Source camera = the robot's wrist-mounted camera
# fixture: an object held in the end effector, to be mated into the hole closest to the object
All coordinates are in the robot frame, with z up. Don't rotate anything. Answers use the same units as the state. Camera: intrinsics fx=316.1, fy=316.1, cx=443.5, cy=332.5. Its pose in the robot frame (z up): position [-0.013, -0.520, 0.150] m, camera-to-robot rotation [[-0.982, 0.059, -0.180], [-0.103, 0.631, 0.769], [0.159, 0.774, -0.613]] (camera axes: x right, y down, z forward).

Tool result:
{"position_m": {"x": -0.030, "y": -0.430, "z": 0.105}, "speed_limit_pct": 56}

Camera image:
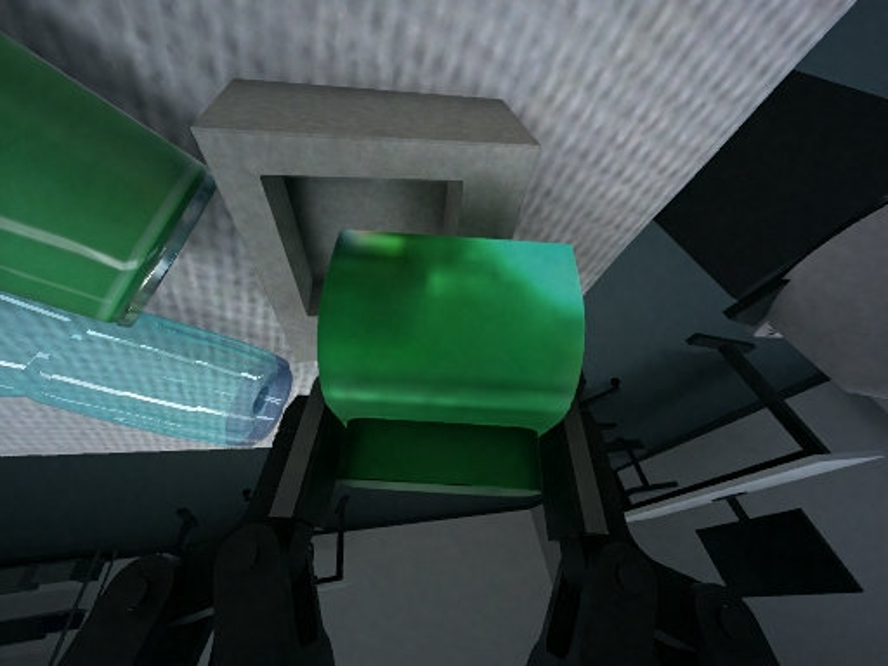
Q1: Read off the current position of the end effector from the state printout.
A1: {"x": -0.030, "y": -0.430, "z": 0.105}
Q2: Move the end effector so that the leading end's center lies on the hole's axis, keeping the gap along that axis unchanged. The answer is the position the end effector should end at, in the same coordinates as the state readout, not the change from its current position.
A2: {"x": -0.005, "y": -0.428, "z": 0.105}
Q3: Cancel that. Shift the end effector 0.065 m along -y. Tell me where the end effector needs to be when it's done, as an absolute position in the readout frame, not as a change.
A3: {"x": -0.030, "y": -0.495, "z": 0.105}
